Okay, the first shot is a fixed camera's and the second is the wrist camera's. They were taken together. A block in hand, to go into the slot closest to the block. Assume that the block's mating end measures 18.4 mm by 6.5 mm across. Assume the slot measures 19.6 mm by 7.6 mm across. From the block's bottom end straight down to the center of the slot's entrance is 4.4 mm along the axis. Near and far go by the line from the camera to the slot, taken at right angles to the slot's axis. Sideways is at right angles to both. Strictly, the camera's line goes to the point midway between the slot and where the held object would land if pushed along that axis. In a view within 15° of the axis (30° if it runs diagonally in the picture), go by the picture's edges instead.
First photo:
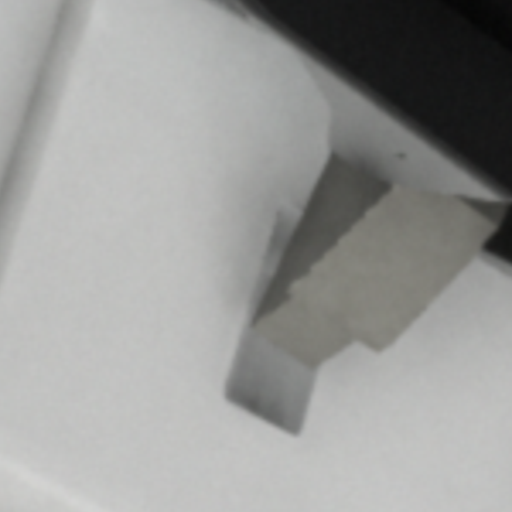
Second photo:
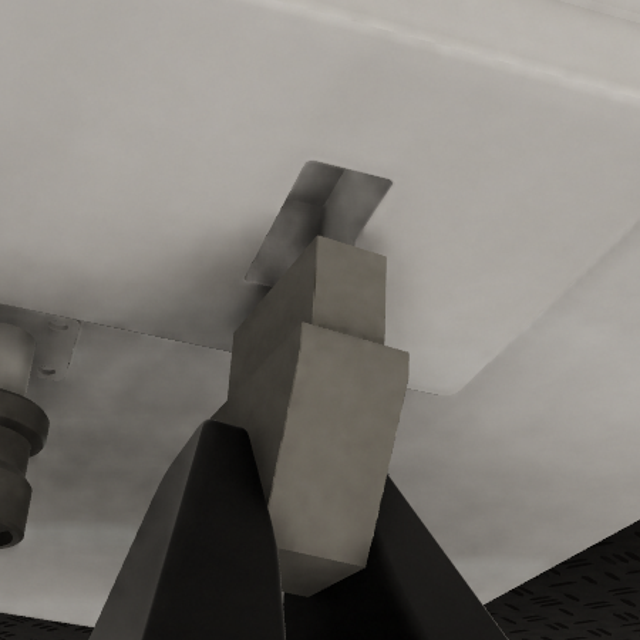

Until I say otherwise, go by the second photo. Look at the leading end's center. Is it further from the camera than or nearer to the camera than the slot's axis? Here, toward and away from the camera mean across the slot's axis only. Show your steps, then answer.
The second photo: leading end at [305, 297], slot at [312, 235]
The first photo: leading end at [320, 263], slot at [291, 319]
Let g be the gap along the axis, d the offset away from the second photo's camera, and s the offset to the right in the second photo
s ≈ -0.3 mm
In the second photo it looks 5.6 mm out along the axis: 0.82 g + 0.57 d = 5.6
In the first photo it looks -2.4 mm across the axis (down is positive): -0.75 d - 0.67 s = -2.4
Solving: g = 4.4 mm, d = 3.5 mm
Answer: further
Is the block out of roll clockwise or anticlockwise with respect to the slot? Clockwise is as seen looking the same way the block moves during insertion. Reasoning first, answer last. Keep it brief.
Across its leading end, its midline runs from [272, 287] to [337, 307]
Matched to the slot, that would run from [270, 290] to [339, 305]
So it's rolled about 7° clockwise
Answer: clockwise
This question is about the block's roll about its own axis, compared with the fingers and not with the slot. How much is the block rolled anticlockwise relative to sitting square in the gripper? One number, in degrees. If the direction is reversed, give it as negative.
+1
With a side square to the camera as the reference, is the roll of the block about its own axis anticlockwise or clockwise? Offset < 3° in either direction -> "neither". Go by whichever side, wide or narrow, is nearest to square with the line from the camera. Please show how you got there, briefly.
Across its leading end, its midline runs from [272, 287] to [337, 307]
Square to the camera, that would run from [269, 295] to [341, 299]
So it's rolled about 24° clockwise
Answer: clockwise
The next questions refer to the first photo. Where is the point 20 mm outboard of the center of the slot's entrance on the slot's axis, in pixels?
[412, 233]
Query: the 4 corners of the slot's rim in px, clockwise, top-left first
[282, 201], [358, 243], [299, 437], [222, 396]
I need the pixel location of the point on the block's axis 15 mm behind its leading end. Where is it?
[411, 199]
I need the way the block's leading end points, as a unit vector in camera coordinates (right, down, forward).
[-0.51, 0.31, 0.81]
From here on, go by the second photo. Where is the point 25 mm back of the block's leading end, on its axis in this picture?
[288, 562]
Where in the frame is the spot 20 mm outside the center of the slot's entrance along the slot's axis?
[298, 439]
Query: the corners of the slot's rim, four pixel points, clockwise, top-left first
[307, 160], [394, 182], [317, 297], [242, 281]
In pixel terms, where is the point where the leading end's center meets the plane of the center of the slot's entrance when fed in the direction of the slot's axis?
[307, 256]
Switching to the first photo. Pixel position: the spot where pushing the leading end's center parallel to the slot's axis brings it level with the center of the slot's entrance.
[294, 281]
